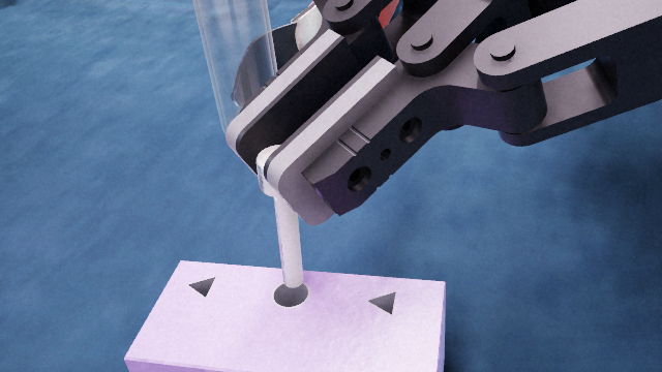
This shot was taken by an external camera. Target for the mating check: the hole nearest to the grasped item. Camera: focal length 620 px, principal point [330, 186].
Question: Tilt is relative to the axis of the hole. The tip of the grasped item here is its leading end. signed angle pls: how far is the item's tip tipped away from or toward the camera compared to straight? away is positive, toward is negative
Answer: +2.1°
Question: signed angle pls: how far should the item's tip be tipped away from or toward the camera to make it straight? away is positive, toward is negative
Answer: -2.1°
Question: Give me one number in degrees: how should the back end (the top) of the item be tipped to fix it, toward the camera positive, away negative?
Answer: -2.1°
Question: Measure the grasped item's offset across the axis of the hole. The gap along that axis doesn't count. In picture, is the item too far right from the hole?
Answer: Yes
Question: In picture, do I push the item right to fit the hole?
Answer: No
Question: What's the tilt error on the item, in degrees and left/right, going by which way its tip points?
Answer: 3.1° left
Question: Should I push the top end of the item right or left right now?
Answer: Left
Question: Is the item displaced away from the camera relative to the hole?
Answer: Yes
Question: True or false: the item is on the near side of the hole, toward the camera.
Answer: False
